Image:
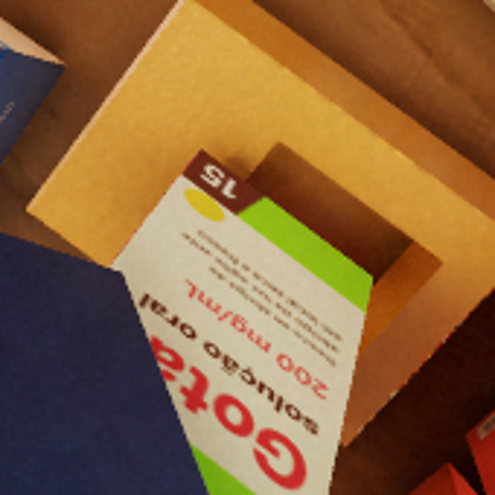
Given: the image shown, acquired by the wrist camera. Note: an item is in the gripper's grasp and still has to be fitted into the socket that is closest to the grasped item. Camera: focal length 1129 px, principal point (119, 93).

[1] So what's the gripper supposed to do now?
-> Tilt the item's tail end 6° right, pivoting on its leading end. Shift the item 13.3 mm right and 2.3 mm away from the camera. Then slide it straight in.
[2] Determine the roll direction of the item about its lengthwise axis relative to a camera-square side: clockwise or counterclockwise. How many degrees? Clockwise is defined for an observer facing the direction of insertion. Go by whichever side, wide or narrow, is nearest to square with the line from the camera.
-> Clockwise, 11°
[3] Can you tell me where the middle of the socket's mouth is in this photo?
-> (307, 263)
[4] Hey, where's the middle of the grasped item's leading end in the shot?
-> (235, 274)
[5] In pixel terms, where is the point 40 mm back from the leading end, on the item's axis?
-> (185, 376)
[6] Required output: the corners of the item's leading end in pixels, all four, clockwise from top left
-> (201, 146), (374, 276), (269, 397), (106, 272)
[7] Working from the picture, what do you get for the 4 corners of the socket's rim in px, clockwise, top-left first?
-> (278, 139), (444, 262), (335, 382), (176, 265)
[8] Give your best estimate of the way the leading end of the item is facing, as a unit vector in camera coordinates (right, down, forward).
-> [0.29, -0.25, 0.92]
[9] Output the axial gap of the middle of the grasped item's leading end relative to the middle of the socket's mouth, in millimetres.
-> 15.9 mm
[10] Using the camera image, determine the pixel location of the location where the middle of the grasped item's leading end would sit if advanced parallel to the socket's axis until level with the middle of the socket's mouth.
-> (242, 242)
